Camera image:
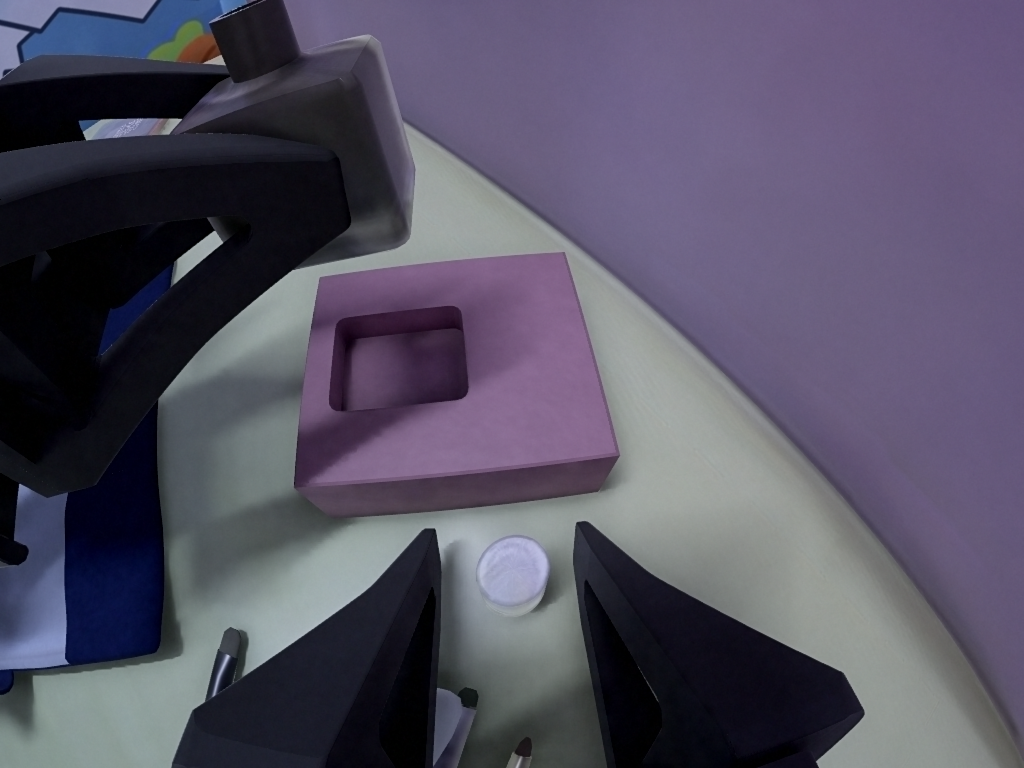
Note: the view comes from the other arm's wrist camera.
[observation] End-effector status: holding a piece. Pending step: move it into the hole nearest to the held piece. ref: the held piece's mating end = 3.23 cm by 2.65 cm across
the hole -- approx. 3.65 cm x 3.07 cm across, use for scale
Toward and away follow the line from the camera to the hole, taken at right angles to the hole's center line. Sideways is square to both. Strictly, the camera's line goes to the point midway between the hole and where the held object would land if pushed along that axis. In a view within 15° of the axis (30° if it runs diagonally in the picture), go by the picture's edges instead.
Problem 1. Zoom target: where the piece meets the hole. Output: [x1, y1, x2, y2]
[70, 0, 640, 570]
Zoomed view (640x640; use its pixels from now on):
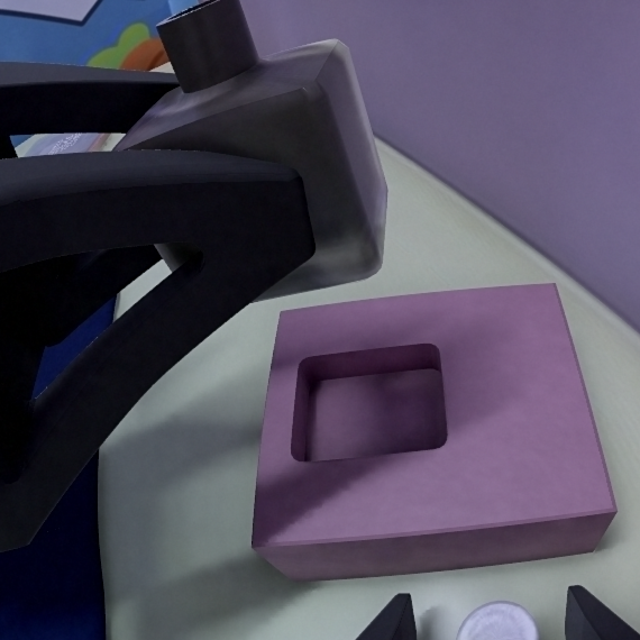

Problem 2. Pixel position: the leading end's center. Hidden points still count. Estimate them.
[295, 247]

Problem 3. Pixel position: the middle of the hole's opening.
[366, 399]

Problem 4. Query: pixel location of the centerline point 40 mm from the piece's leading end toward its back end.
[210, 26]

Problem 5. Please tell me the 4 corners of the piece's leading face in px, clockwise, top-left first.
[232, 222], [390, 187], [384, 283], [195, 320]

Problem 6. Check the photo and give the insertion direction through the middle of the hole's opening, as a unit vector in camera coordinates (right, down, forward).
[-0.02, 0.52, 0.86]

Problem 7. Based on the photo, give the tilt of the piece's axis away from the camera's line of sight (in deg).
56 degrees

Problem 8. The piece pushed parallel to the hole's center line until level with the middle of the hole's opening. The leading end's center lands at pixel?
[350, 402]

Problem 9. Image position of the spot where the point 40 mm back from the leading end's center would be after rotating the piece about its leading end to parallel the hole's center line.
[233, 19]

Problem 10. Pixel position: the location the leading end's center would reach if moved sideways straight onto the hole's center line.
[319, 242]

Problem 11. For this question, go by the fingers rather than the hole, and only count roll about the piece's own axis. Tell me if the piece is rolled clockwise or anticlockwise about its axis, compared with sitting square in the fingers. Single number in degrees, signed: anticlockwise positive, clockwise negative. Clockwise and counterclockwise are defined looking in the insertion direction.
-12

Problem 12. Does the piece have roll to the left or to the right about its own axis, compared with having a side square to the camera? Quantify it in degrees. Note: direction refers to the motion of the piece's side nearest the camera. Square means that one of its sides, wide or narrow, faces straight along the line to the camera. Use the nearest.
left, 23 degrees

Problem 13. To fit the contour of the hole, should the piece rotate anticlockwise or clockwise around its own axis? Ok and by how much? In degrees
anticlockwise, 1 degree

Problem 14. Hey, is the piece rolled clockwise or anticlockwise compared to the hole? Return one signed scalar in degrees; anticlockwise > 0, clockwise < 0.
-1

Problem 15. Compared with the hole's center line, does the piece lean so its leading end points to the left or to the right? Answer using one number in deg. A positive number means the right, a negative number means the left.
4

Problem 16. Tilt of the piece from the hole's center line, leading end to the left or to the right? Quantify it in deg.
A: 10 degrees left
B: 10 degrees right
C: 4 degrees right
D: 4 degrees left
C
